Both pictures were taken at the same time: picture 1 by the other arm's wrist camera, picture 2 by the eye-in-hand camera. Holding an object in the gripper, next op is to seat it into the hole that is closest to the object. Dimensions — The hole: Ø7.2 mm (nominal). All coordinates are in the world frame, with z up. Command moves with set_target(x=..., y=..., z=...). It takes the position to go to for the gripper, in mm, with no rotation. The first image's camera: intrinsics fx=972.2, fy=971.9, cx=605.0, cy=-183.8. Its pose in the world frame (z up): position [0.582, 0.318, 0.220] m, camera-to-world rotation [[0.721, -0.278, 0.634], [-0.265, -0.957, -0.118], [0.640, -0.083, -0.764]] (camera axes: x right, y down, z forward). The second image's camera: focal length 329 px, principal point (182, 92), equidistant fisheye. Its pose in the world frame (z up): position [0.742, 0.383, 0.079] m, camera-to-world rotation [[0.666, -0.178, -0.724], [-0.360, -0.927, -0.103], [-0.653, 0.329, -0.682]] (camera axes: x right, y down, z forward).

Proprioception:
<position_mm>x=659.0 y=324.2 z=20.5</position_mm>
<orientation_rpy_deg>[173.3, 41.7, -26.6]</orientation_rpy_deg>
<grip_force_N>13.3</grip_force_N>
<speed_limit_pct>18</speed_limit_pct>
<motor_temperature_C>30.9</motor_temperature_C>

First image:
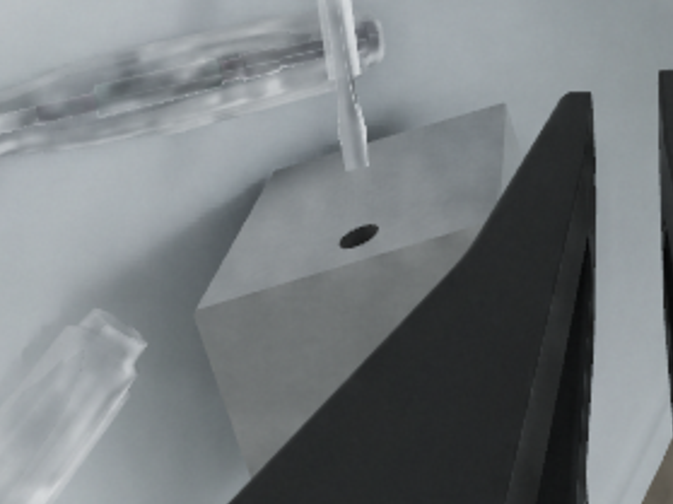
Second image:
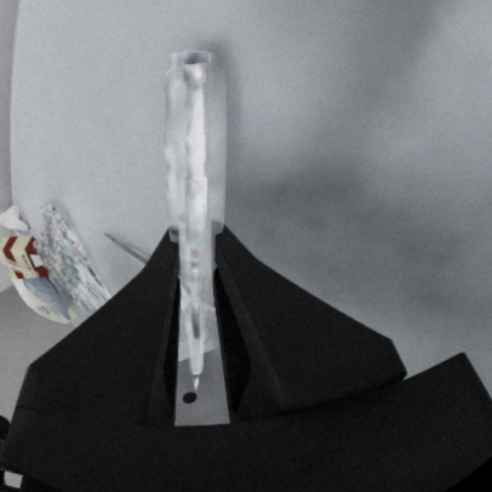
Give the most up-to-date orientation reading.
[173.3, 41.7, -26.6]
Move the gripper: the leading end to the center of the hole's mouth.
set_target(x=654.0, y=314.5, z=24.6)
